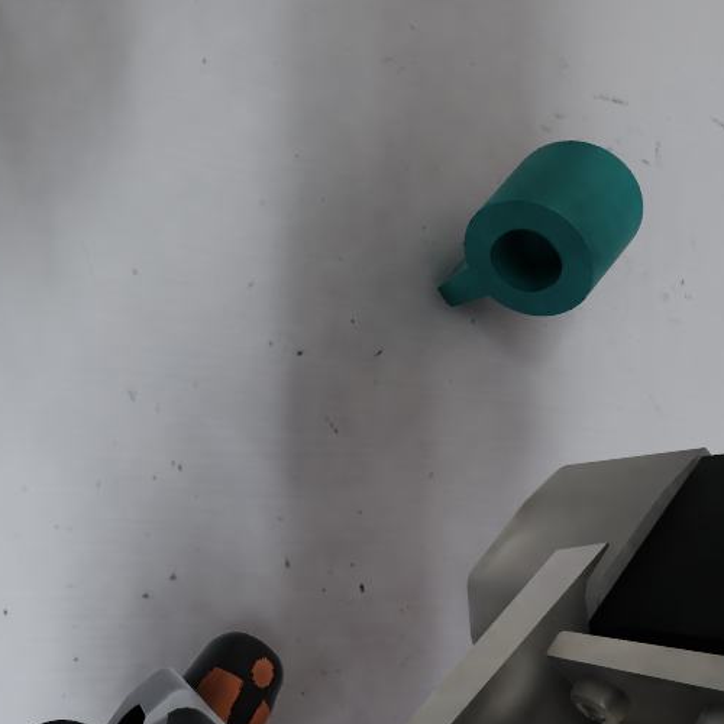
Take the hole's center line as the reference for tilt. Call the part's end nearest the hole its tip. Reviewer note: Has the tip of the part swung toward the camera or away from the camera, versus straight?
The tip has swung 21° away from the camera.
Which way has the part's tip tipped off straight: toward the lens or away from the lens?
Away from the lens, by 21°.
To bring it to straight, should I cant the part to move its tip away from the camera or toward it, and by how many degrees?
Tip toward the camera, 21°
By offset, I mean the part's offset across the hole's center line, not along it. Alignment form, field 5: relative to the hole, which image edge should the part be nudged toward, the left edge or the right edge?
Left edge
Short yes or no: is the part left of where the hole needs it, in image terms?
No
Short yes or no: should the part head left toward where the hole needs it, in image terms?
Yes
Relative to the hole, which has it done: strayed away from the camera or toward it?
toward
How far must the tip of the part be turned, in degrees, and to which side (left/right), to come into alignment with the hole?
8 degrees, right
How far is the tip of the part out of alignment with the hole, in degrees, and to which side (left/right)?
8 degrees, left
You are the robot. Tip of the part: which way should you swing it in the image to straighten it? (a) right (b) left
a
